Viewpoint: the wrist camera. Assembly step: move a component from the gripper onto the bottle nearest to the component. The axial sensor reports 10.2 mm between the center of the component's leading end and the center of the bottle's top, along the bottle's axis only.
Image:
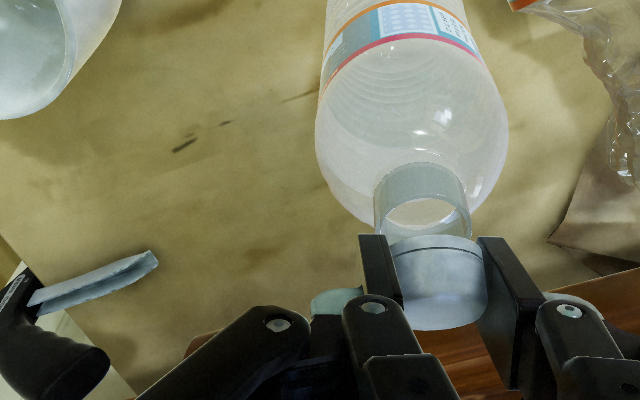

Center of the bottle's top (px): [423, 233]
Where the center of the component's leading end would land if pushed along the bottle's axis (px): [425, 233]
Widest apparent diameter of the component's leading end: 105 px
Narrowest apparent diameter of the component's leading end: 44 px
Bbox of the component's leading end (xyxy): [376, 233, 481, 278]
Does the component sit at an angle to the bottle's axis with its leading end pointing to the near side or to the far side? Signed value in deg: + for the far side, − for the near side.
-25
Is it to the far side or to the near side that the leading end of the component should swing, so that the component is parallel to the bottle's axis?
Far side
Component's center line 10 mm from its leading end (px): [432, 294]
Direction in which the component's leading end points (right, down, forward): [-0.01, -0.86, 0.51]
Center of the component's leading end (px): [429, 257]
